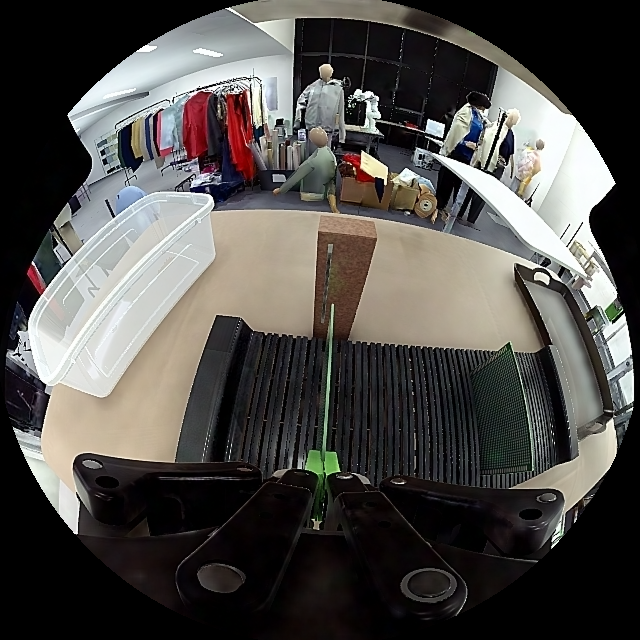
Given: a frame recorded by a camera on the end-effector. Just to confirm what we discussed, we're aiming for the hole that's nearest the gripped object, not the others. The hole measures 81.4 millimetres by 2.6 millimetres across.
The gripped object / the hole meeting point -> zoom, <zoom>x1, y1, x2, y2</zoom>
<zoom>130, 270, 430, 570</zoom>
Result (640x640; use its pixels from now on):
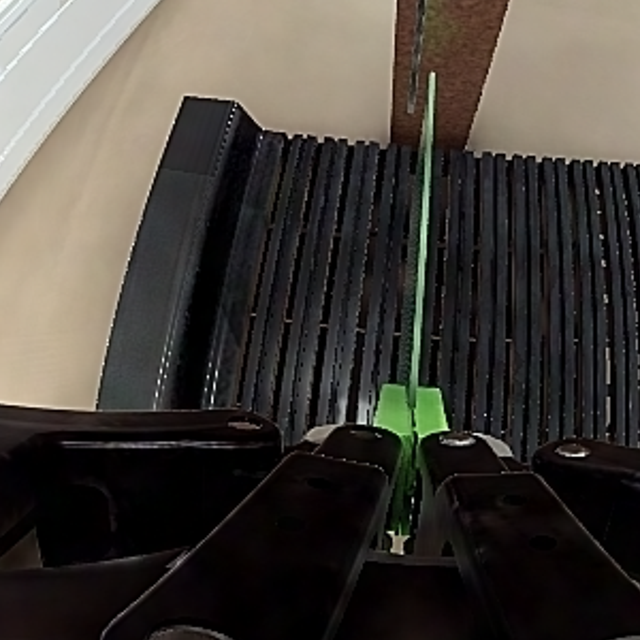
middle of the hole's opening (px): (417, 45)
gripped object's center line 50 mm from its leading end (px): (412, 266)
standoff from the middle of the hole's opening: 33.2 mm
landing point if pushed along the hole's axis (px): (426, 80)
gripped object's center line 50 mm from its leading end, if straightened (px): (411, 274)

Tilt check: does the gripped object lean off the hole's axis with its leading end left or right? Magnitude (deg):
0°

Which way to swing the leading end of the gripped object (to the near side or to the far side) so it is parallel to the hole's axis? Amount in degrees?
near side, 9°

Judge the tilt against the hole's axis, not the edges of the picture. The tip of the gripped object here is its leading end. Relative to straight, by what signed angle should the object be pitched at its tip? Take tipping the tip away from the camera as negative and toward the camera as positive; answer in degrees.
+9°

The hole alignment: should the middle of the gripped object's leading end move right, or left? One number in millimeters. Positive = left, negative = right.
4.7

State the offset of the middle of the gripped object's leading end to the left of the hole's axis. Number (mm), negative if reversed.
-4.7

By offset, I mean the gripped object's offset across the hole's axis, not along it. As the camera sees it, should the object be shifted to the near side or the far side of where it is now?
the near side

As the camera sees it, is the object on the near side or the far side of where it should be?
the far side
